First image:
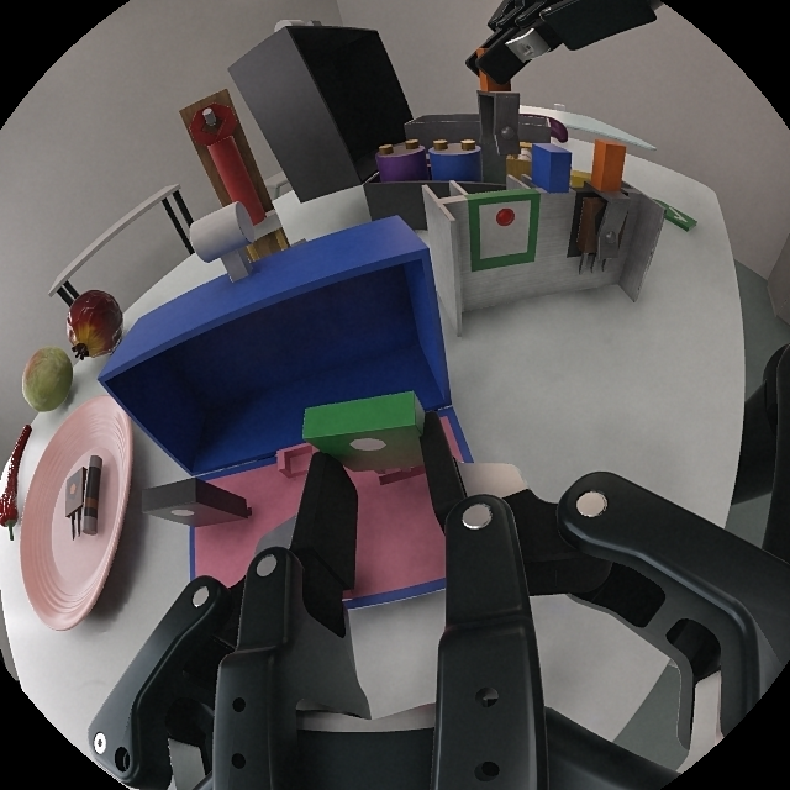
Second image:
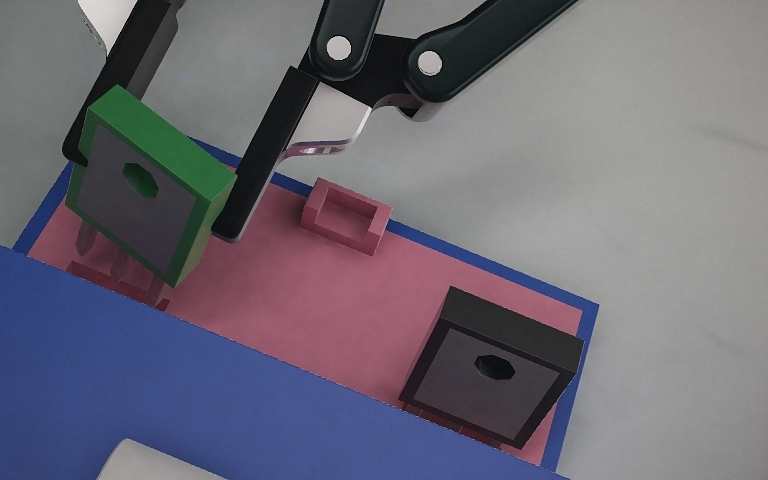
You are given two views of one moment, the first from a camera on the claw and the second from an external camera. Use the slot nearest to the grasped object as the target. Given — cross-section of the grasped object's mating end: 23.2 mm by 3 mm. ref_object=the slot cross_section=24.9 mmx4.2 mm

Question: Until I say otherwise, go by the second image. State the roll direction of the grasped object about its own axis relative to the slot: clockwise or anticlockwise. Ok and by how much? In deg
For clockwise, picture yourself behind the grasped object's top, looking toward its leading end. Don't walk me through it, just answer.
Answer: Clockwise, 13 degrees
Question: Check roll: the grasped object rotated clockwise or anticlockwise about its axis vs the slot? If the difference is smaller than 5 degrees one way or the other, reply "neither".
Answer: Clockwise
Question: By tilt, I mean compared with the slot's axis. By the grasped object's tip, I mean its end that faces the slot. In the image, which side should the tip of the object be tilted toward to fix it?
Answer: Right
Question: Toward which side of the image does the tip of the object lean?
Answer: Left
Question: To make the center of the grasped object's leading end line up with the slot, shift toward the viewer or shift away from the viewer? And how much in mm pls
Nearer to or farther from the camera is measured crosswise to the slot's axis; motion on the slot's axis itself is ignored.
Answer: Toward, 0.1 mm
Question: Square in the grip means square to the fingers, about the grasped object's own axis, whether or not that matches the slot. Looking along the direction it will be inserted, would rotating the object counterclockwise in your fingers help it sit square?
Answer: Yes
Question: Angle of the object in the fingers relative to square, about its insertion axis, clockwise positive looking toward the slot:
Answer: +13°
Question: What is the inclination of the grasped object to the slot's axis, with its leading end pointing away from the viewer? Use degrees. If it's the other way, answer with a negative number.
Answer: -1
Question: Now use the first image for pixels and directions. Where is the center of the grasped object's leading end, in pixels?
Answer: [409, 470]
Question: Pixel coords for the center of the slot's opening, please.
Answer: [409, 473]
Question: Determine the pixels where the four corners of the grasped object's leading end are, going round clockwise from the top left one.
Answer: [382, 470], [436, 465], [436, 469], [382, 475]
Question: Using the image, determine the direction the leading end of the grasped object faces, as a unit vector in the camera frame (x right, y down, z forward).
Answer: [0.28, 0.45, 0.85]
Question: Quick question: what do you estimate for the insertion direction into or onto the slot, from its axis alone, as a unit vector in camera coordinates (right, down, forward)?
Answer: [0.17, 0.56, 0.81]
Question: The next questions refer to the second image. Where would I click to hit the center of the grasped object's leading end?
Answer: [115, 280]
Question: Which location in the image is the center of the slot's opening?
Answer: [116, 287]
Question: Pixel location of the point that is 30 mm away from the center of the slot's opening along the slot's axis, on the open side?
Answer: [118, 217]
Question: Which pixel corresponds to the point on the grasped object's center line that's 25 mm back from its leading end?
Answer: [135, 222]
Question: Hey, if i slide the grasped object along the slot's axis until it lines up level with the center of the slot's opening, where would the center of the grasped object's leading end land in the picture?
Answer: [115, 286]
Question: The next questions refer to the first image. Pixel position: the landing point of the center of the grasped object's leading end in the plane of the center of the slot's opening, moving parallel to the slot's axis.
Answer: [410, 472]
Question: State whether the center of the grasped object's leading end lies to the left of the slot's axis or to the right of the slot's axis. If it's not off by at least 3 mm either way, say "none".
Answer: none
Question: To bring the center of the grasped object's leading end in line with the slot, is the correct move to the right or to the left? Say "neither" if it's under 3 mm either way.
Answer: neither
